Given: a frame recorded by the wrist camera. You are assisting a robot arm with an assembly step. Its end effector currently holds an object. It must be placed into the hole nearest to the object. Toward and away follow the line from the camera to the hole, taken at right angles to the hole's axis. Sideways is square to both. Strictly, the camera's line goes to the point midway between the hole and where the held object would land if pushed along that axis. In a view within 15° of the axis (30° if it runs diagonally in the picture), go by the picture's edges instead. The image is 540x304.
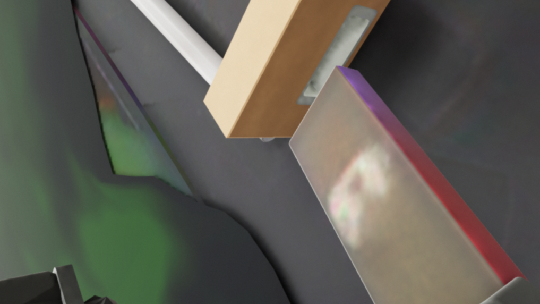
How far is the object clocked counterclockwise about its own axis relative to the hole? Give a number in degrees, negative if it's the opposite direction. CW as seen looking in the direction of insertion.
0
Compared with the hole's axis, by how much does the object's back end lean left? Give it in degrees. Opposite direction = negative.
5
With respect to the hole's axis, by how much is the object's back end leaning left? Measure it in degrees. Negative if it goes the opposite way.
5
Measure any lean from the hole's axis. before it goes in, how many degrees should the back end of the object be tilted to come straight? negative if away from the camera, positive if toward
-9°
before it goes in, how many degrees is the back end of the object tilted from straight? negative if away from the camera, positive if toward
+9°
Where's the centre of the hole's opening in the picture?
x=335, y=59
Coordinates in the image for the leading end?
x=321, y=107
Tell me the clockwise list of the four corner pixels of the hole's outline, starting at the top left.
x=350, y=15, x=370, y=20, x=322, y=97, x=302, y=96
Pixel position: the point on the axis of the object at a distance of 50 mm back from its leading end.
x=367, y=178
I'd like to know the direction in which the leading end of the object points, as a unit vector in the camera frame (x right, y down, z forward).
[-0.36, -0.64, 0.68]
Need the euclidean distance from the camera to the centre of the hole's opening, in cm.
25.7 cm
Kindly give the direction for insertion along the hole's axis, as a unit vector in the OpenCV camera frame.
[-0.50, -0.66, 0.56]
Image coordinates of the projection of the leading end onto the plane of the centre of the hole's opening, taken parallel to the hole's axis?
x=299, y=80
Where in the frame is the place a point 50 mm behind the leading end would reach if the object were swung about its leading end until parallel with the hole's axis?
x=381, y=178
